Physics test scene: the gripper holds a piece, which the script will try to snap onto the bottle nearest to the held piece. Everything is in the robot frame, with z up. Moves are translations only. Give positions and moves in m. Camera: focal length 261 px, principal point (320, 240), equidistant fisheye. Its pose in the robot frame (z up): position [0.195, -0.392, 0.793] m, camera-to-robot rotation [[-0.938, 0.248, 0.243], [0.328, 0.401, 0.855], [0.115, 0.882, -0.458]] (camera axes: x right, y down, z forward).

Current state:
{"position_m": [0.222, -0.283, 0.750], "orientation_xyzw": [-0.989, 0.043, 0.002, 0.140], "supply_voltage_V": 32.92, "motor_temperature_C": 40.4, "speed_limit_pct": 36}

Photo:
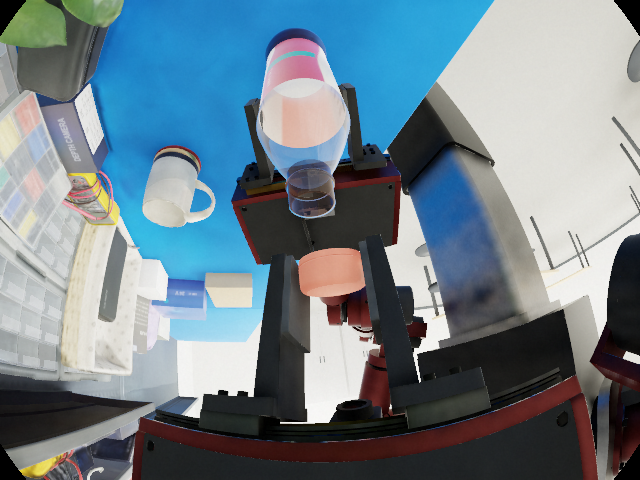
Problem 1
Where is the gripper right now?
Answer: [0.222, -0.283, 0.750]

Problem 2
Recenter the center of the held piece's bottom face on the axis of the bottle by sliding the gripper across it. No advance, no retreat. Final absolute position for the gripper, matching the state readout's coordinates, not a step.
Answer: [0.228, -0.280, 0.750]

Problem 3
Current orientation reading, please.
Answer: [-0.989, 0.043, 0.002, 0.140]

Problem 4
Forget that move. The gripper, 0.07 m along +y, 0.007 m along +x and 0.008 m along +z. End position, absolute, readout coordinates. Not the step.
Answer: [0.229, -0.213, 0.758]
